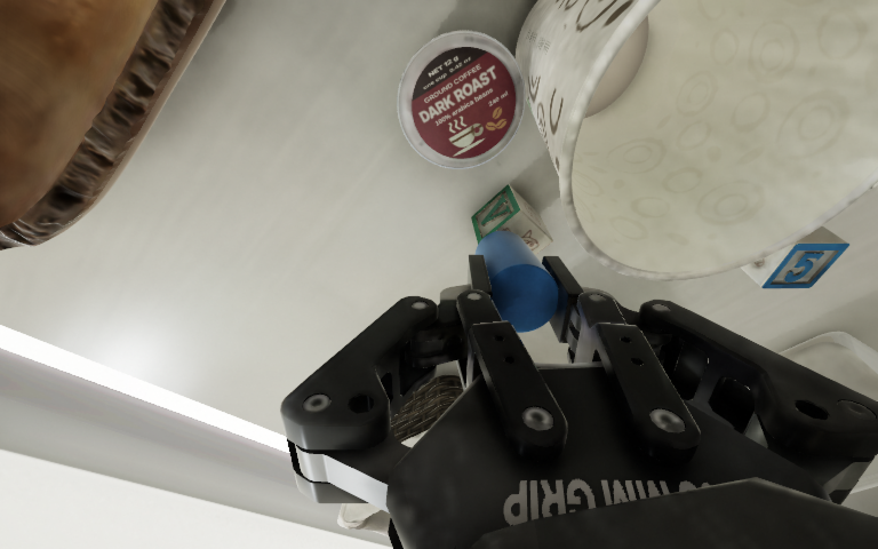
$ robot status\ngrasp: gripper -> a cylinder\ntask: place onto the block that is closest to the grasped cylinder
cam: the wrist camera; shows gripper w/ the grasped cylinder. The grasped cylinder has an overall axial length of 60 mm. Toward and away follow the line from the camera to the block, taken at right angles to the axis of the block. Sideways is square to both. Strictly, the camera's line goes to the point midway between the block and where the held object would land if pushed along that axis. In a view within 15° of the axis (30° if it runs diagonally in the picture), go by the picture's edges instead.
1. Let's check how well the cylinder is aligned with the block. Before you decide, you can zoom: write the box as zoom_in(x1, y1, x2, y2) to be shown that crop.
zoom_in(390, 110, 630, 350)
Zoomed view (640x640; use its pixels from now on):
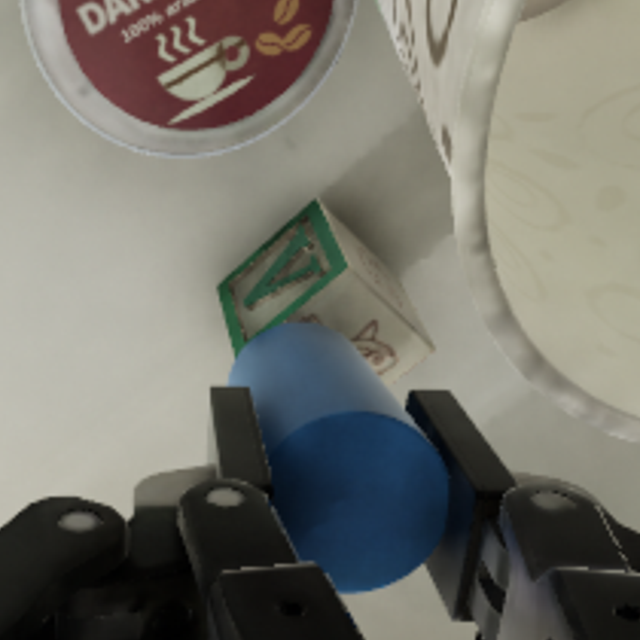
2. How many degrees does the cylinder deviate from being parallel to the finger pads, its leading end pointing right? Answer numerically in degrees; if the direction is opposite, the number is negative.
1
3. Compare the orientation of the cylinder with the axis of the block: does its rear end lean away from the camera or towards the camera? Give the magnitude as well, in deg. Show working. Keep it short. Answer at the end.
Leading end at x=297, y=391
50 mm back along its center line: x=341, y=480
If it were straight, that would be at x=357, y=574
The difference has a component of 77.4 px towards the camera
At about 4.24 px/mm, that's 77.4 / 4.24 = 18.3 mm
Its rear end leans asin(18.3 / 50) = 21° that way, so its leading end points away from the camera
Answer: 21° towards
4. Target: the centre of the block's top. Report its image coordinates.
x=336, y=355
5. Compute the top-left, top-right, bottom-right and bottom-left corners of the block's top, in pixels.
x=234, y=361, x=348, y=265, x=437, y=350, x=326, y=434
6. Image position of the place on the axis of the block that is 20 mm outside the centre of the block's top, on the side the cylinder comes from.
x=360, y=415
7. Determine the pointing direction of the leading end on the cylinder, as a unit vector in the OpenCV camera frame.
[0.02, -0.32, 0.95]
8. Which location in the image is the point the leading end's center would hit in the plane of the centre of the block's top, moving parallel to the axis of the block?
x=290, y=370
